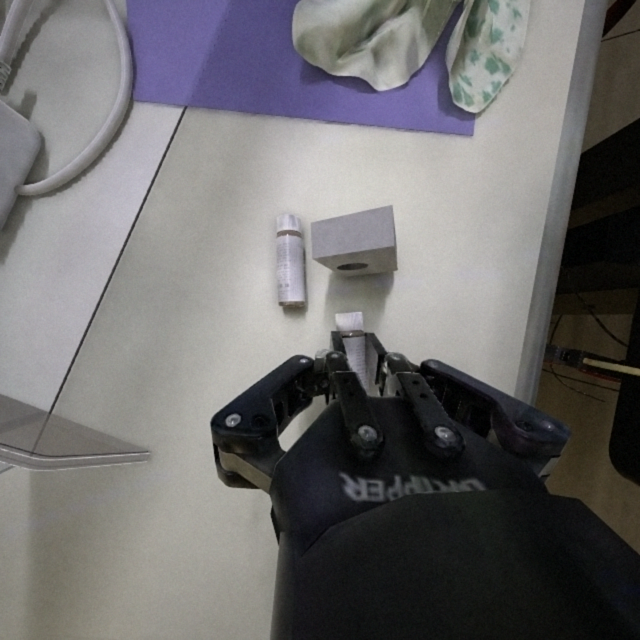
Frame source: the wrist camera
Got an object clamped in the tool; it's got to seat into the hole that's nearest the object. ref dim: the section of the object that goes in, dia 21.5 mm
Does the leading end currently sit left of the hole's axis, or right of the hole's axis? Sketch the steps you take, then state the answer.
Leading end at (348, 313), hole at (352, 266)
Gap along the axis ≈ 34.8 mm
Pushed straight in, it lands at (346, 269)
Its miss has a component of 6.2 px left
Scale that way ≈ 1.3 px/mm
Offset = 6.2 / 1.3 = 4.8 mm
Final answer: left
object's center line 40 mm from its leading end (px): (352, 363)
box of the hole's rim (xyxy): [336, 263, 368, 270]
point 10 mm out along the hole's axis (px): (353, 280)
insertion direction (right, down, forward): [-0.05, -1.00, -0.02]
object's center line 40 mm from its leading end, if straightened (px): (351, 363)
